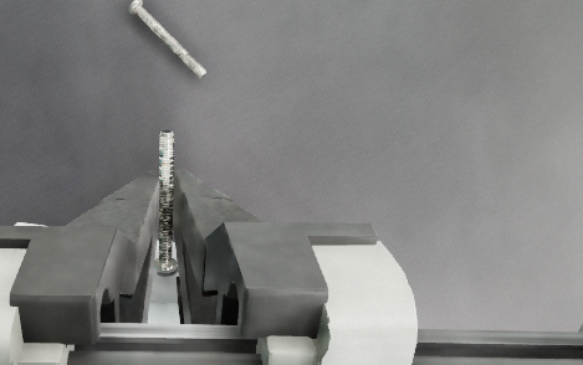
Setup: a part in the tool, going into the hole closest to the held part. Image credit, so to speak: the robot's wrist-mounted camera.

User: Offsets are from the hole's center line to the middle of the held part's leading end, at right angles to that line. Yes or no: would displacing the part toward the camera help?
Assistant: No

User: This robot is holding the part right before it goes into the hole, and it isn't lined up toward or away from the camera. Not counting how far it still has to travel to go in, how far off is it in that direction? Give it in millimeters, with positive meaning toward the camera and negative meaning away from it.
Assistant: +4.0 mm

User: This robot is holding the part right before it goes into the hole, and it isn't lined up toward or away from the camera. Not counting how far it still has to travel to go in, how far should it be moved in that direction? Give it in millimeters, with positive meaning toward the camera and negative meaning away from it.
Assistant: -4.0 mm
